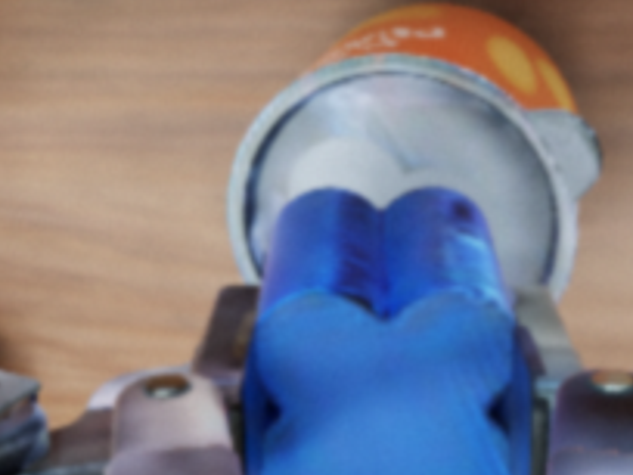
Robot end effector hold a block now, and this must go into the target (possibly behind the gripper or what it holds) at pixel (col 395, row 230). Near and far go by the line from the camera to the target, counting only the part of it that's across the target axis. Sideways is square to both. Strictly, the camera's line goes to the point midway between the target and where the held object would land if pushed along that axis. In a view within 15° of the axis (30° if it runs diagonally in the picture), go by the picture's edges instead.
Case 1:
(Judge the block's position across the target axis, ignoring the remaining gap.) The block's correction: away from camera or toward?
Toward the camera.

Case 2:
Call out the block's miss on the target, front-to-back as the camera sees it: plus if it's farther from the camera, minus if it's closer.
+4.3 mm

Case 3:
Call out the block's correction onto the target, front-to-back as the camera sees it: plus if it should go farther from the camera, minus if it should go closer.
-4.3 mm

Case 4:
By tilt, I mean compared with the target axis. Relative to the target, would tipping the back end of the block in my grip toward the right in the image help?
No

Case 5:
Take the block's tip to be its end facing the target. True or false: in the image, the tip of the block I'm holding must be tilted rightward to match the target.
True
